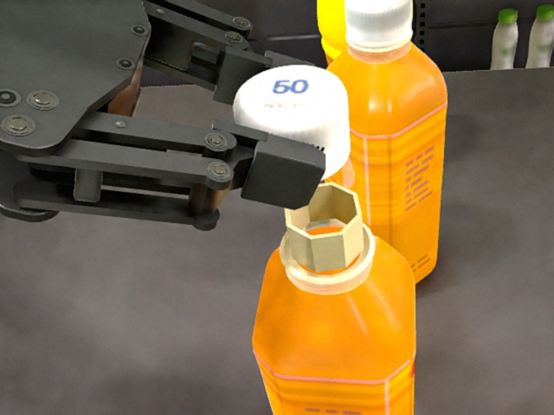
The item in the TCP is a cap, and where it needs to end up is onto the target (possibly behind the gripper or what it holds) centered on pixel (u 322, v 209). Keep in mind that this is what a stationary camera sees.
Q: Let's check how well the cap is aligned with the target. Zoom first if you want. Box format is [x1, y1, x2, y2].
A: [230, 60, 480, 310]
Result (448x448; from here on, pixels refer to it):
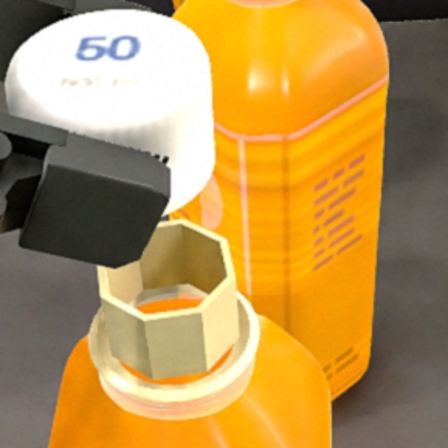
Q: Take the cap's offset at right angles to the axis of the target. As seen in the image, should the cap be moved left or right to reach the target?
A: Right
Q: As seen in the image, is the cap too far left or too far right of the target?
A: Too far left
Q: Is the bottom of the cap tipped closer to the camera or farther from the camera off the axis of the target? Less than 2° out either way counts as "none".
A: none
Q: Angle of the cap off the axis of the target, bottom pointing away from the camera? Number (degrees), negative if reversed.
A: -1
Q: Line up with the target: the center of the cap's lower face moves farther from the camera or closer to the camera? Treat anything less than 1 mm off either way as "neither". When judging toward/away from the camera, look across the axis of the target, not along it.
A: neither
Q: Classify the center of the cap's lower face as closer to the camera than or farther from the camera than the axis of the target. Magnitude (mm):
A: Farther, 0.3 mm
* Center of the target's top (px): [164, 267]
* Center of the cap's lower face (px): [117, 162]
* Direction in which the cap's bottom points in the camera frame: [0.12, 0.71, 0.70]
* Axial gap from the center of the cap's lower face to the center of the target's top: 26.2 mm
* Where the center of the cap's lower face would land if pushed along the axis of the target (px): [134, 270]
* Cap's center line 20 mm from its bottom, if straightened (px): [102, 64]
